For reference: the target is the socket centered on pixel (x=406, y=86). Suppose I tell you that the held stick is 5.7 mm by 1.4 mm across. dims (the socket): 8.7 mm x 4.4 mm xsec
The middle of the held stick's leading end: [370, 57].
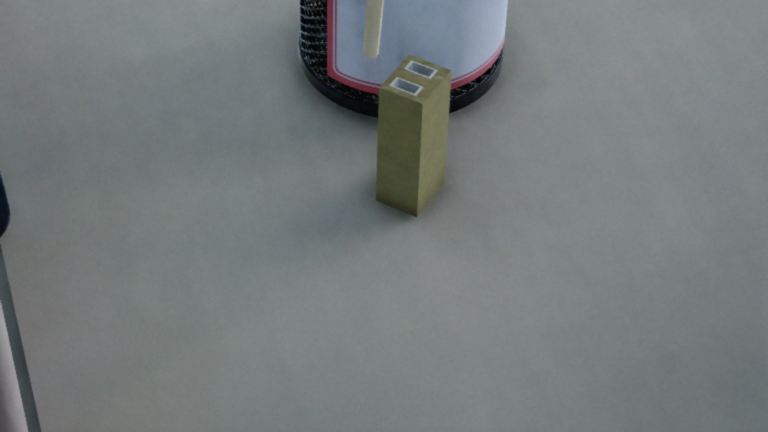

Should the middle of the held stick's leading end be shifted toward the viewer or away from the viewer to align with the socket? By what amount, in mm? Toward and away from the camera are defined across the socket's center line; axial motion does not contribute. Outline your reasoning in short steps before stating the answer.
Lower end at [370, 57], socket at [406, 86]
Gap along the axis ≈ 8.6 mm
Pushed straight in, it lands at [369, 76]
Its miss has a component of 8.6 px away from the viewer
Scale that way ≈ 1.83 px/mm
Offset = 8.6 / 1.83 = 4.7 mm
So: Toward, 4.7 mm

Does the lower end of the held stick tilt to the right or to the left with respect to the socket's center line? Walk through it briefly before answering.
Lower end at [370, 57]
10 mm back along its center line: [372, 33]
If it were straight, that would be at [370, 35]
The difference has a component of 1.8 px to the right
At about 2.89 px/mm, that's 1.8 / 2.89 = 0.6 mm
Its rear end leans asin(0.6 / 10) = 3° that way, so its lower end points to the left
So: Left

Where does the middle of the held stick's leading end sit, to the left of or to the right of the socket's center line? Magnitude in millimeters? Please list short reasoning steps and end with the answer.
Lower end at [370, 57], socket at [406, 86]
Gap along the axis ≈ 8.6 mm
Pushed straight in, it lands at [369, 76]
Its miss has a component of 37.1 px to the left
Scale that way ≈ 2.84 px/mm
Offset = 37.1 / 2.84 = 13.1 mm
So: Left, 13.1 mm

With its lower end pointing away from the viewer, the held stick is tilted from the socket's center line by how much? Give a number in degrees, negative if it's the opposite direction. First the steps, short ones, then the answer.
If it were straight, the held stick would be seen about 51° from end-on
It's seen about 57° from end-on
Its rear end leans 57 - 51 = 6° away from the viewer, so its lower end points toward the viewer
So: -6
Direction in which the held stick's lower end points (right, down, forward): [-0.09, 0.79, 0.61]
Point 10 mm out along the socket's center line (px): [407, 64]
